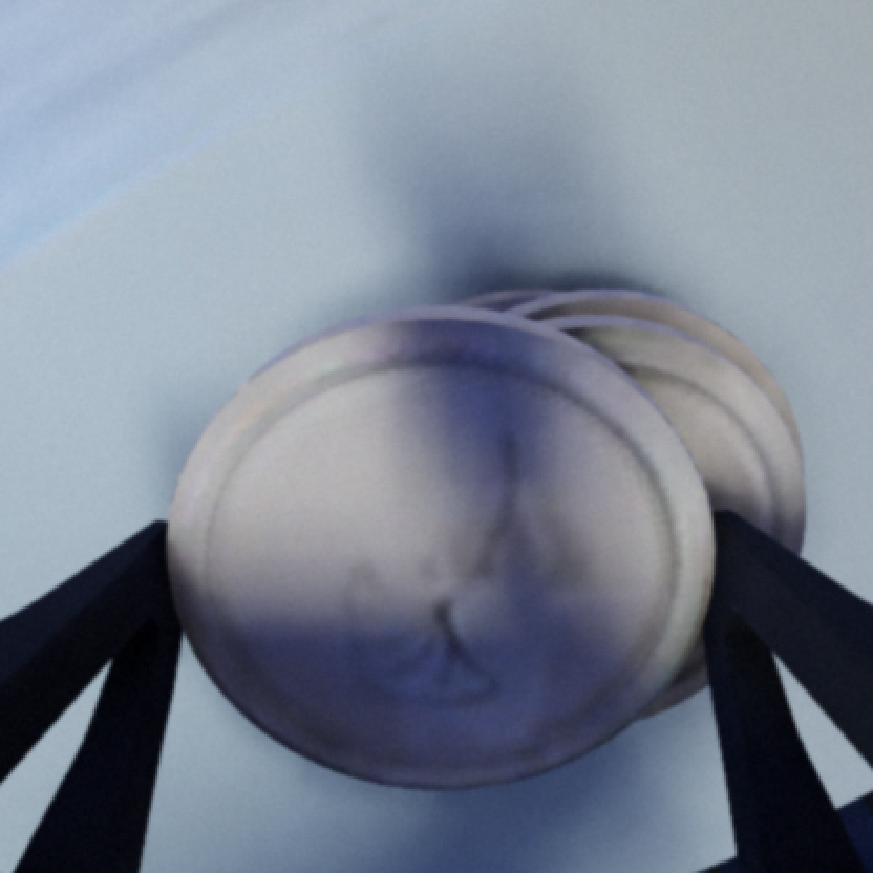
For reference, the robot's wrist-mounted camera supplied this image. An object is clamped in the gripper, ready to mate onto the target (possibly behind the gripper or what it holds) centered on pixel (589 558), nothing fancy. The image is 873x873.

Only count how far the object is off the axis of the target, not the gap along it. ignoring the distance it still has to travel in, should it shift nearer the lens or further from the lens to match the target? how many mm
further from the lens, 10 mm

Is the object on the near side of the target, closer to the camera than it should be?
Yes

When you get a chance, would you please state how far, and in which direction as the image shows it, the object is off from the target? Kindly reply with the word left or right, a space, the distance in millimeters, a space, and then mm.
left 23 mm
